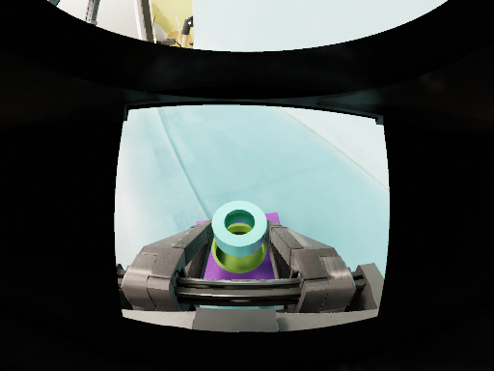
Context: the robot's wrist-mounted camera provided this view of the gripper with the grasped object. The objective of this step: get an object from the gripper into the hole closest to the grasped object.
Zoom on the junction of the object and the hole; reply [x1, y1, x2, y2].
[170, 200, 280, 310]
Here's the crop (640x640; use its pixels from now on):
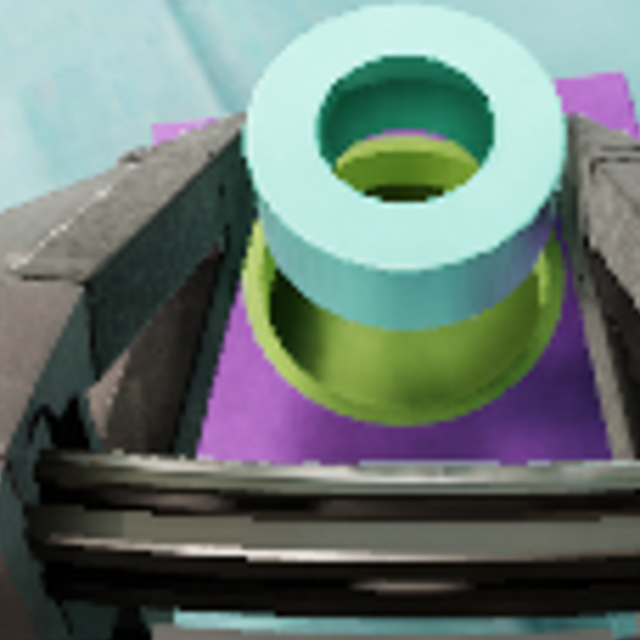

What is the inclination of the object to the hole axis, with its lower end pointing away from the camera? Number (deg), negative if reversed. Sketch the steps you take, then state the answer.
Lower end at [406, 198]
10 mm back along its center line: [405, 161]
If it were straight, that would be at [405, 164]
The difference has a component of 2.6 px away from the camera
At about 6.22 px/mm, that's 2.6 / 6.22 = 0.4 mm
Its rear end leans asin(0.4 / 10) = 2° that way, so its lower end points toward the camera
=> -2

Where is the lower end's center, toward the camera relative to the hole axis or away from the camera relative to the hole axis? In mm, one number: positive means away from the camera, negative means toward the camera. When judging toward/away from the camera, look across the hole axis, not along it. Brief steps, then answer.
Lower end at [406, 198], hole at [403, 273]
Gap along the axis ≈ 15.3 mm
Pushed straight in, it lands at [408, 243]
Its miss has a component of 29.1 px away from the camera
Scale that way ≈ 5.76 px/mm
Offset = 29.1 / 5.76 = 5.1 mm
=> 5.1
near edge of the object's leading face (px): [413, 331]
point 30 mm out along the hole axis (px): [398, 180]
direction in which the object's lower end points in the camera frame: [-0.02, 0.69, 0.72]
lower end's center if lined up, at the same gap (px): [400, 229]
